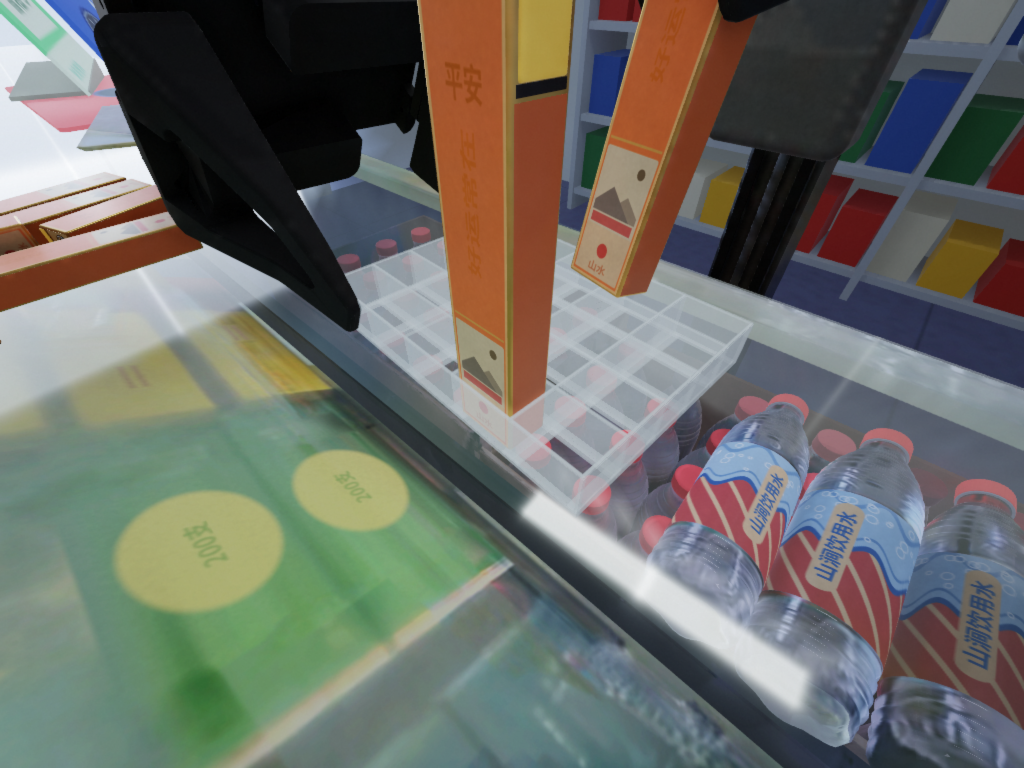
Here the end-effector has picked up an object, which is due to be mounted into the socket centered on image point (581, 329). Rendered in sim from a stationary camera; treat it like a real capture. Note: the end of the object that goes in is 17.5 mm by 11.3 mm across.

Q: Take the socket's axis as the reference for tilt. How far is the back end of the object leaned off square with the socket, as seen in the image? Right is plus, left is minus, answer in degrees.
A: 9°
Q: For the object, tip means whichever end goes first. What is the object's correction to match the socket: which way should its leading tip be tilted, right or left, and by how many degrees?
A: Right, 9 degrees
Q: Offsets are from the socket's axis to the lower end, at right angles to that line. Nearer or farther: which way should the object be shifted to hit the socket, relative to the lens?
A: Nearer
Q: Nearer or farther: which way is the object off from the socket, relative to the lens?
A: Farther
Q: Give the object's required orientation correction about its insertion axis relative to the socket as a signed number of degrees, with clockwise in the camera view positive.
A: -9°
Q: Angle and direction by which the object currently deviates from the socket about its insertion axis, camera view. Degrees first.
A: 9° clockwise
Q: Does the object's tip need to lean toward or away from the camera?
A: It needs to lean away from the camera.
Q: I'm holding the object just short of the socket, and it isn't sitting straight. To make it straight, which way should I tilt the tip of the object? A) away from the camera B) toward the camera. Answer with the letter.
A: A
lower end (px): (607, 280)
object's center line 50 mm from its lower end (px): (691, 29)
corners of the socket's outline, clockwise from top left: (538, 324), (570, 305), (626, 334), (594, 357)
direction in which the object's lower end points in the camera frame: [-0.18, 0.79, 0.59]
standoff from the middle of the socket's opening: 10.1 mm
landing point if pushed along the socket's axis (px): (601, 314)
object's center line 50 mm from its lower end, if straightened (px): (650, 24)
